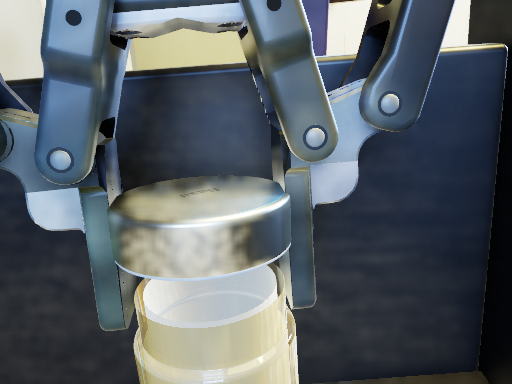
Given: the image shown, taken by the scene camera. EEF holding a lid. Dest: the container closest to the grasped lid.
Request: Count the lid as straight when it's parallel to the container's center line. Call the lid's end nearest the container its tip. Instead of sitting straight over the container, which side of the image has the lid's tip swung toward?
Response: Left
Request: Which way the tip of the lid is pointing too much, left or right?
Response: It points too much to the left.
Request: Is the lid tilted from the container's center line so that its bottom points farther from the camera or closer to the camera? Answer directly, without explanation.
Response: closer
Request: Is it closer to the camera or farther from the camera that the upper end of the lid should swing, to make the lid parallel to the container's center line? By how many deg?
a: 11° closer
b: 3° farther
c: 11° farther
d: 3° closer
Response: d
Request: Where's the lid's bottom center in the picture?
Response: [204, 243]
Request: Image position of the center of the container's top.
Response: [214, 321]
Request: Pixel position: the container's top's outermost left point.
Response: [134, 333]
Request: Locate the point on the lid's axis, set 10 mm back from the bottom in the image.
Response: [201, 205]
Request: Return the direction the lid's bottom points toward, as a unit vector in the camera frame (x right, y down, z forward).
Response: [0.05, 0.97, 0.24]
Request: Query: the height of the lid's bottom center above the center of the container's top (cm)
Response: 2.32
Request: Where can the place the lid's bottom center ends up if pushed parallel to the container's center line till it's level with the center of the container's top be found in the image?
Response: [213, 322]
